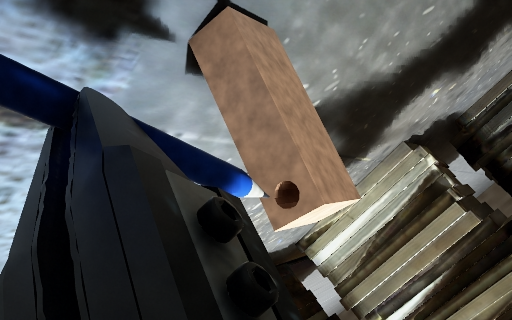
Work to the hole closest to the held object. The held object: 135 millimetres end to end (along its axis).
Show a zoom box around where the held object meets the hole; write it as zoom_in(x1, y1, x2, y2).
zoom_in(190, 130, 330, 270)
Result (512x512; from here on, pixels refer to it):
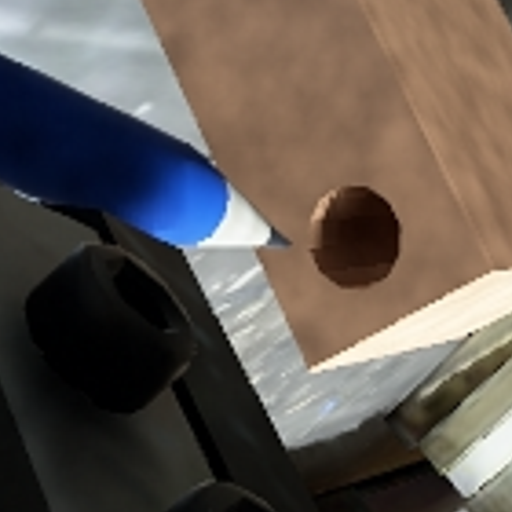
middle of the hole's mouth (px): (354, 237)
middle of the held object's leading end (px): (288, 245)
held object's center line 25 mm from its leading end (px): (76, 152)
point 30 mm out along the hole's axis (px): (145, 258)
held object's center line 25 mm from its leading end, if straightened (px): (94, 265)
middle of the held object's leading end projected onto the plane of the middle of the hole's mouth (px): (352, 238)
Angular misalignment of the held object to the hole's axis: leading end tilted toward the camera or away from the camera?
toward
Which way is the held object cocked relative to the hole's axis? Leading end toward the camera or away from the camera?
toward
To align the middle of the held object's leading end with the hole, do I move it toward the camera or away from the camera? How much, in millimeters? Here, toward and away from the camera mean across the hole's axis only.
toward, 0.1 mm
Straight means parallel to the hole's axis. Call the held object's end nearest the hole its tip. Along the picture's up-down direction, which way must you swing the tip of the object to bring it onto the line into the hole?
Upward
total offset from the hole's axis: 0.1 mm
